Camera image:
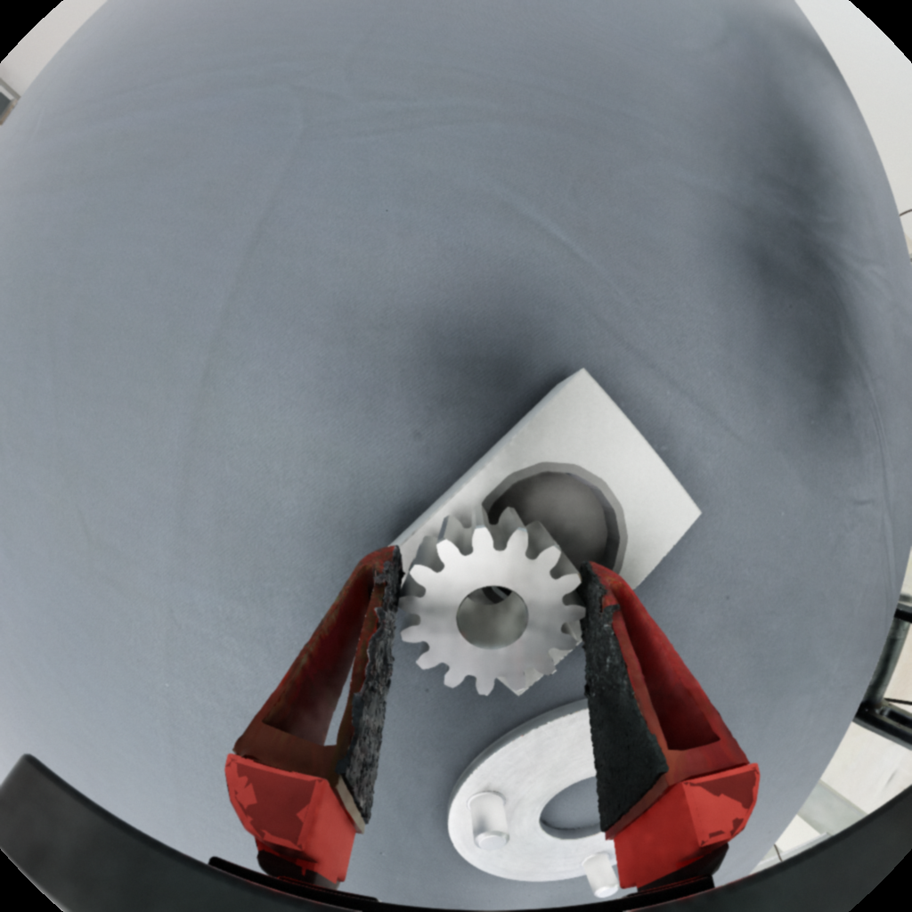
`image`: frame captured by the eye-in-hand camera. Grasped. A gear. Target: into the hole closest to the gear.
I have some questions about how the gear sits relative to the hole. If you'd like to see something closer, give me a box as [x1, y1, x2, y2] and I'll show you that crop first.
[210, 382, 740, 912]
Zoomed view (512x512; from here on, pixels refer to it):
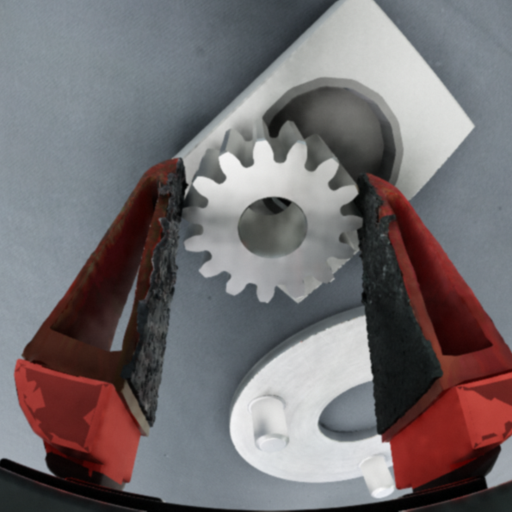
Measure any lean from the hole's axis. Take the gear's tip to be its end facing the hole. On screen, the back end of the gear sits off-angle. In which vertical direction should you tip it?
Up
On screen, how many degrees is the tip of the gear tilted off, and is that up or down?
4°, up
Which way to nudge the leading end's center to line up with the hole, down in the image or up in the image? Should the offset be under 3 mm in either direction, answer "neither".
up
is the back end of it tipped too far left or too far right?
left
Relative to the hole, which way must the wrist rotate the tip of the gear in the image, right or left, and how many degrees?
Left, 4 degrees
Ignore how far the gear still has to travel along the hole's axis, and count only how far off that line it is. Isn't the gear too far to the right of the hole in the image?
No
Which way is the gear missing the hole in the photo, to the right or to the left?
It's missing it to the left.
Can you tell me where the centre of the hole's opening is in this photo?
(330, 157)
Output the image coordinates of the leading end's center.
(268, 190)
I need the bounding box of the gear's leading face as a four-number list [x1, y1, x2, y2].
[195, 118, 341, 254]
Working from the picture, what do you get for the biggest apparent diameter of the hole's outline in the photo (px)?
141
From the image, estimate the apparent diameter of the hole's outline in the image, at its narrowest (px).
131
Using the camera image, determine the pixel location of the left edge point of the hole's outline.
(259, 159)
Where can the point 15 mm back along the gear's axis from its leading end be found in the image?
(270, 211)
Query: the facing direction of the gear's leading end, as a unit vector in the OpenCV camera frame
[0.03, -0.05, 1.00]
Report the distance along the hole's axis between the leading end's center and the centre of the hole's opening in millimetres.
8 mm
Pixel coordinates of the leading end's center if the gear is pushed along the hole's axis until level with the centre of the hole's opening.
(265, 183)
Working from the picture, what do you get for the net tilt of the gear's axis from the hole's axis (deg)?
6
